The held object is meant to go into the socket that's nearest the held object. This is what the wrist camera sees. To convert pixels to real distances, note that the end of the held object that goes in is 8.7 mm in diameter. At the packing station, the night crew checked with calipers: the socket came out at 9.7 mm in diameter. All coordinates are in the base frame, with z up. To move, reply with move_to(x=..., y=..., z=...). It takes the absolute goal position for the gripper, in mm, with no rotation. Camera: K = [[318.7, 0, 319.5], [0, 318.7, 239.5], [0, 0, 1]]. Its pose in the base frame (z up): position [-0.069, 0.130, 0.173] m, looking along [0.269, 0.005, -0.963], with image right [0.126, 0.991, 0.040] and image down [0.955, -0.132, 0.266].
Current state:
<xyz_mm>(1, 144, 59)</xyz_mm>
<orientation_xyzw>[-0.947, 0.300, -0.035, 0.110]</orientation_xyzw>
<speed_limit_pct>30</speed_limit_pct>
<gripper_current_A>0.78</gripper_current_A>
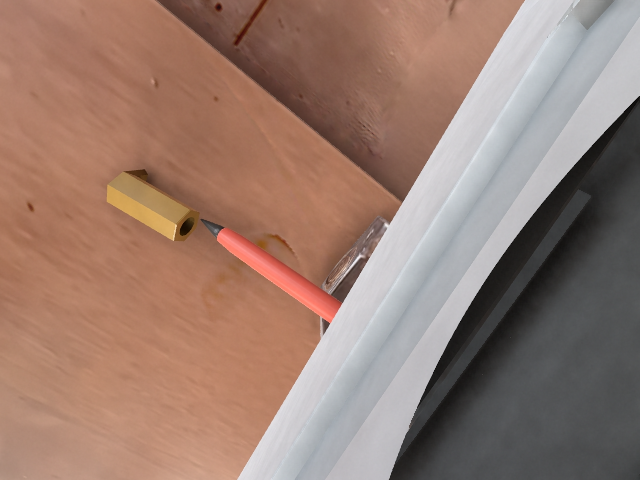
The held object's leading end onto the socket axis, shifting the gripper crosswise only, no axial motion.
move_to(x=5, y=140, z=62)
